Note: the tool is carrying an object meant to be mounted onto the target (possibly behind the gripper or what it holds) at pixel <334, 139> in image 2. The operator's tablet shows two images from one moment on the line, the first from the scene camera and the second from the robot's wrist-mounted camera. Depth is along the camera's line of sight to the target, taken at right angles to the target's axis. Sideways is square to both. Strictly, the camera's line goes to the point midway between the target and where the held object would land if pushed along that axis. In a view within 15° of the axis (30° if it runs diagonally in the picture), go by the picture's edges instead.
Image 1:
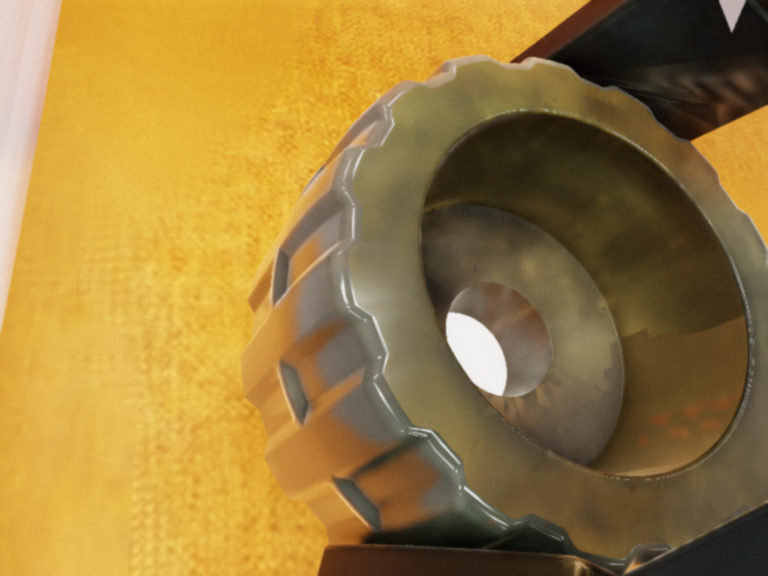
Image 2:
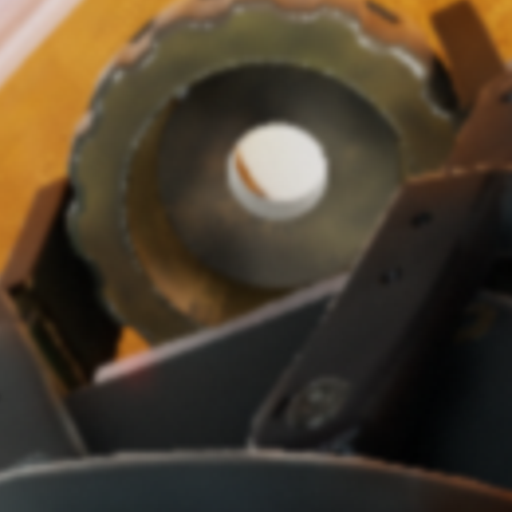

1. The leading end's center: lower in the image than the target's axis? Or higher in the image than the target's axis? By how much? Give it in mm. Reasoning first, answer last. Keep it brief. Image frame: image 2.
Leading end at [281, 155], target at [334, 139]
Gap along the axis ≈ 3.3 mm
Pushed straight on, it lands at [282, 151]
Its miss has a component of 12.6 px down in the image
Scale that way ≈ 5.93 px/mm
Offset = 12.6 / 5.93 = 2.1 mm
So: 2.1 mm lower

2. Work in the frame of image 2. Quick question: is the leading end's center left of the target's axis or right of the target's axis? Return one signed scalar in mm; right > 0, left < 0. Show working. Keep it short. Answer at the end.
Leading end at [281, 155], target at [334, 139]
Gap along the axis ≈ 3.3 mm
Pushed straight on, it lands at [282, 151]
Its miss has a component of 52.0 px left
Scale that way ≈ 6.04 px/mm
Offset = 52.0 / 6.04 = 8.6 mm
So: -8.6

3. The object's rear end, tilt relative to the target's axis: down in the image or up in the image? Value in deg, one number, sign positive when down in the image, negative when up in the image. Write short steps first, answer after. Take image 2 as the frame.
Leading end at [281, 155]
30 mm back along its center line: [270, 204]
If it were straight, that would be at [268, 198]
The difference has a component of 6.4 px down in the image
At about 6.97 px/mm, that's 6.4 / 6.97 = 0.9 mm
Its rear end leans asin(0.9 / 30) = 2° that way, so its leading end points up in the image
So: 2
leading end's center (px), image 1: [456, 365]
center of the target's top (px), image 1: [470, 326]
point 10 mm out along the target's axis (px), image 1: [502, 301]
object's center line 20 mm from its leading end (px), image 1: [535, 315]
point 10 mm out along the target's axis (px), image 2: [334, 151]
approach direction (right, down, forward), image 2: [0.15, -0.09, 0.99]
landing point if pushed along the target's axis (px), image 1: [446, 372]

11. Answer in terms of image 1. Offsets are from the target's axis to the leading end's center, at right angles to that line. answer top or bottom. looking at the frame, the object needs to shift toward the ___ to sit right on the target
top

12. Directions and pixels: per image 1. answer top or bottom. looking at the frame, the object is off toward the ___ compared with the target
bottom
